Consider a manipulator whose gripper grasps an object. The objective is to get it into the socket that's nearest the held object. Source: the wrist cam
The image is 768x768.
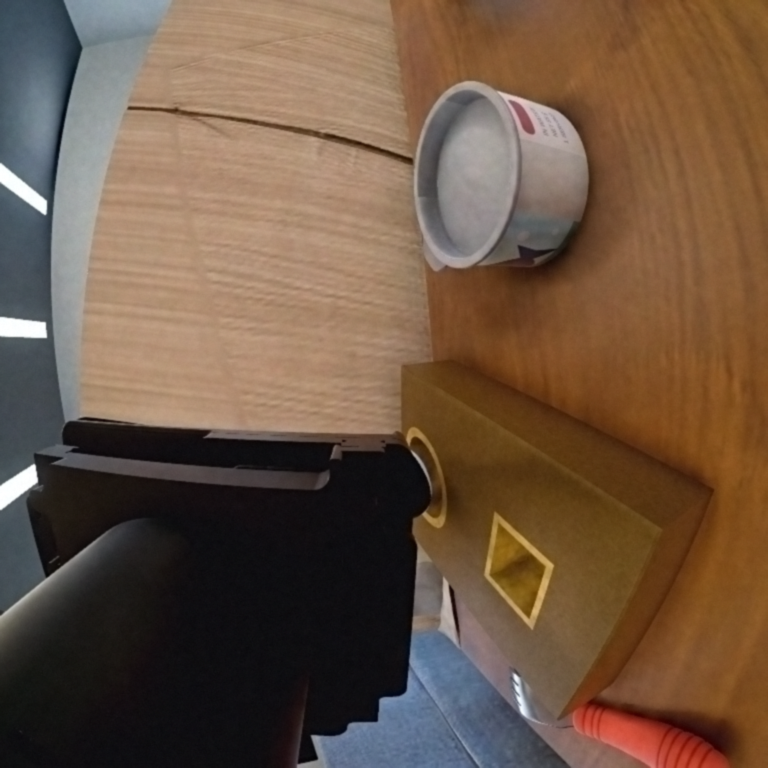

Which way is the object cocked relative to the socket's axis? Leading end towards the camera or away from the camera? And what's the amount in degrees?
19.9° away
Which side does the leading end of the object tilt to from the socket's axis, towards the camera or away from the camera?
away
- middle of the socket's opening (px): [424, 477]
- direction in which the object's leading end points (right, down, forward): [0.78, -0.04, 0.63]
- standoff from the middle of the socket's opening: 7.2 mm
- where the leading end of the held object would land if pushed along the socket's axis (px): [424, 476]
